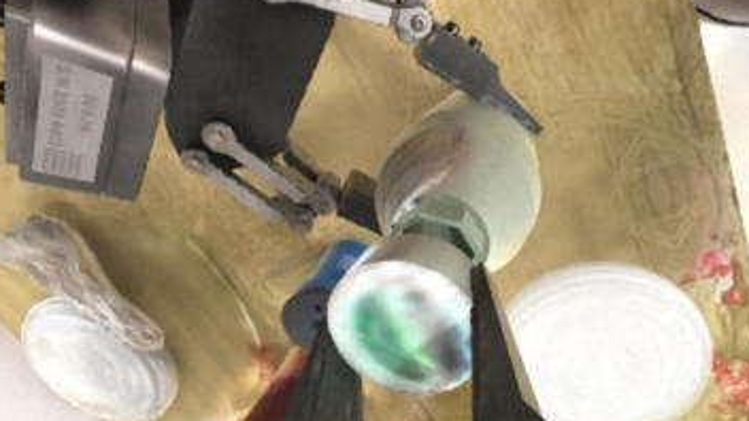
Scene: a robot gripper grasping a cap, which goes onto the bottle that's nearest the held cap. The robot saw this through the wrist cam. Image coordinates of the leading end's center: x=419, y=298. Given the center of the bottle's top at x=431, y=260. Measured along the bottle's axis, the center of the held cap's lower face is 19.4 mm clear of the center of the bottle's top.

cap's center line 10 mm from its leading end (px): x=408, y=324
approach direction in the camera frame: [0.17, -0.47, 0.86]
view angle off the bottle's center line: 27°
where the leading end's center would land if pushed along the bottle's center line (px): x=432, y=259

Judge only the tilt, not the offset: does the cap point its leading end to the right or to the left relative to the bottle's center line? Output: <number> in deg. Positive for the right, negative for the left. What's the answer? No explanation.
+2

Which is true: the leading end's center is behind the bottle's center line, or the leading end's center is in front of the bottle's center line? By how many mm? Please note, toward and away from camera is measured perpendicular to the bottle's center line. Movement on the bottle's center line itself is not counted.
in front, 0.4 mm

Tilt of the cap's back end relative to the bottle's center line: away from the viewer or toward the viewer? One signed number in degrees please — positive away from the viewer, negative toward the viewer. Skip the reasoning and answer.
+1
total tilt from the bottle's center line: 2°
